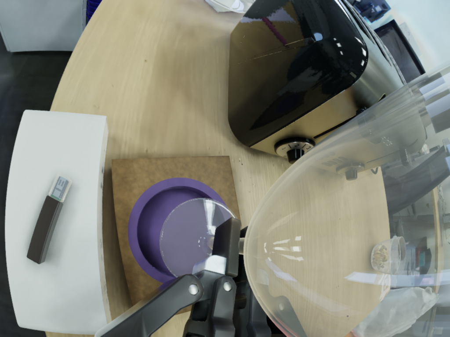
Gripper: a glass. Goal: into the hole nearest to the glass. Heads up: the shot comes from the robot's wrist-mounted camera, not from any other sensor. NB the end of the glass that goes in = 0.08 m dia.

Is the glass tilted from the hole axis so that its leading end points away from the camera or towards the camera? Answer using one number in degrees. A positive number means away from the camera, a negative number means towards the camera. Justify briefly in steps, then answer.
If it were straight, the glass would be seen about 23° from end-on
It's seen about 22° from end-on
Its back end leans 23 - 22 = 1° towards the camera, so its leading end points away from the camera
Answer: 1
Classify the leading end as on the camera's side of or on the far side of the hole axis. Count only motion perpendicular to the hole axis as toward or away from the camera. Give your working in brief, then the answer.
Leading end at (204, 242), hole at (184, 232)
Gap along the axis ≈ 7.4 mm
Pushed straight in, it lands at (201, 242)
Its miss has a component of 17.8 px away from the camera
Scale that way ≈ 1.05 px/mm
Offset = 17.8 / 1.05 = 17.0 mm
Answer: far side
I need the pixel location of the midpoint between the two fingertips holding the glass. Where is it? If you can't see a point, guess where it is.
(237, 228)
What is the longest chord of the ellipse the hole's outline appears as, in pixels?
92 px
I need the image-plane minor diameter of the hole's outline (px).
89 px
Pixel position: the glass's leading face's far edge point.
(243, 245)
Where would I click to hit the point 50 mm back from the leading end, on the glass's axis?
(232, 245)
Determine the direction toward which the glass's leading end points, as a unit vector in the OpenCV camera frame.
[-0.46, 0.27, 0.85]
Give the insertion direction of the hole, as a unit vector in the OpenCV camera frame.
[-0.47, 0.26, 0.84]
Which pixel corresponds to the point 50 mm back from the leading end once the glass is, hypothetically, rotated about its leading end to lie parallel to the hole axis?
(233, 246)
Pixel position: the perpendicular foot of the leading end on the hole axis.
(187, 232)
